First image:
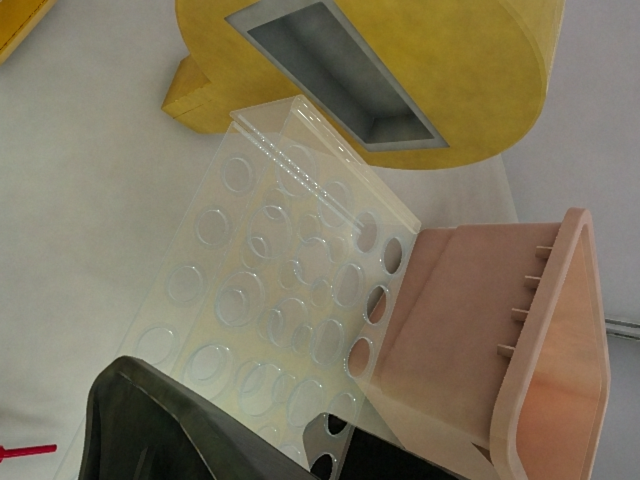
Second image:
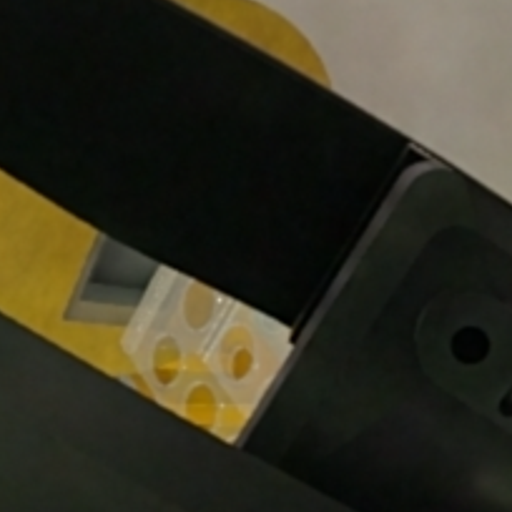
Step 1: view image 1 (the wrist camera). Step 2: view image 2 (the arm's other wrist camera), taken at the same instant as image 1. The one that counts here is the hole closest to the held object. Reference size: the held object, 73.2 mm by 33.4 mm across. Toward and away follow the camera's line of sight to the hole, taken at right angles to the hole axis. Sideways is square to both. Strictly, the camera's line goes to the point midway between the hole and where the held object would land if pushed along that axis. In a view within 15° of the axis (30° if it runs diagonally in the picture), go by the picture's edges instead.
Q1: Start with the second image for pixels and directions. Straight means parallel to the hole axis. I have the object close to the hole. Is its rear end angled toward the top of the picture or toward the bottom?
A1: Bottom

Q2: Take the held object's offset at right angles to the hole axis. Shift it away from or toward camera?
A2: Away

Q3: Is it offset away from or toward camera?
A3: Toward

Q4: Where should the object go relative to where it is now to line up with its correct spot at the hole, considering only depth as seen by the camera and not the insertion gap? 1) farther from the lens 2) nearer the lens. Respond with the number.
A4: 1

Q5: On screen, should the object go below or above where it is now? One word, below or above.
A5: below

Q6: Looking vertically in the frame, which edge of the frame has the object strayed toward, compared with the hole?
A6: The top edge

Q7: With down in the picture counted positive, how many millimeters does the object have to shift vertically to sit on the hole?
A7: 1.5 mm
